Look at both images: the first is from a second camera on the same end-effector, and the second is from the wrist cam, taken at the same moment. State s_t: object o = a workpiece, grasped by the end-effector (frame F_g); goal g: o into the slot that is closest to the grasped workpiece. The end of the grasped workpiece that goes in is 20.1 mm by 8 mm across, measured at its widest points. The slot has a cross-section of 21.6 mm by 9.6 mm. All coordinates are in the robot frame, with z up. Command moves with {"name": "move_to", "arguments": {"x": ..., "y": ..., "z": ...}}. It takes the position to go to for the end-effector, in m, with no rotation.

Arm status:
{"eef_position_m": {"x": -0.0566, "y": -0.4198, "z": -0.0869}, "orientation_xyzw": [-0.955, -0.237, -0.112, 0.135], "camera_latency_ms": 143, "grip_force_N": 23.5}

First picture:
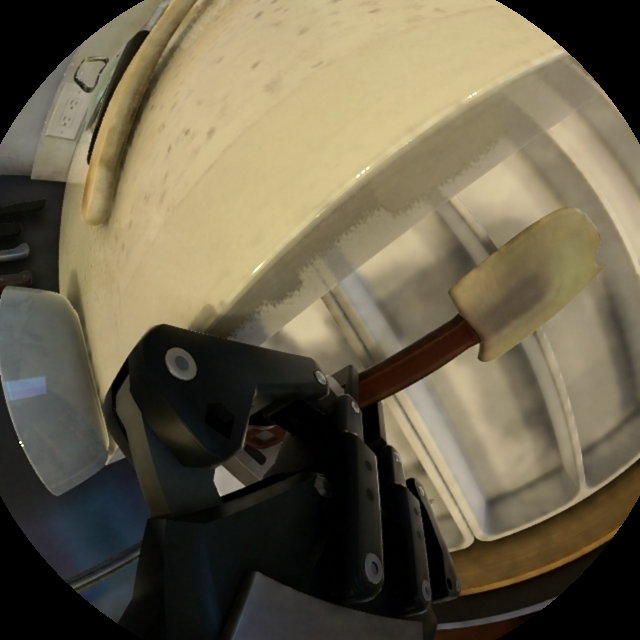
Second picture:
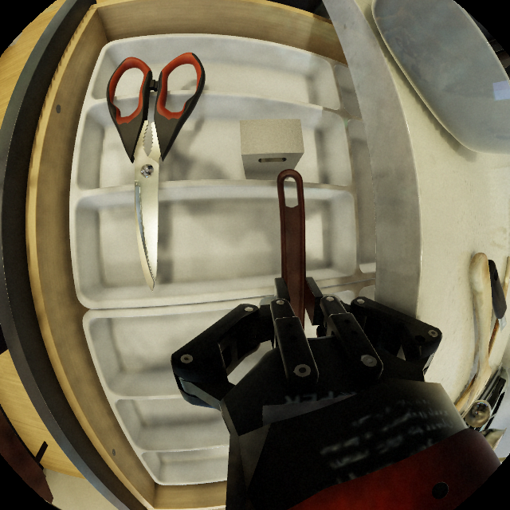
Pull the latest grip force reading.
23.5 N
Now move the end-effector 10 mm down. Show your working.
Now at {"x": -0.0566, "y": -0.4198, "z": -0.0869}
Move by {"x": 0.0000, "y": 0.0000, "z": -0.0100}
x: -0.0566 + 0.0000 = -0.0566
y: -0.4198 + 0.0000 = -0.4198
z: -0.0869 - 0.0100 = -0.0969
Answer: {"name": "move_to", "arguments": {"x": -0.0566, "y": -0.4198, "z": -0.0969}}
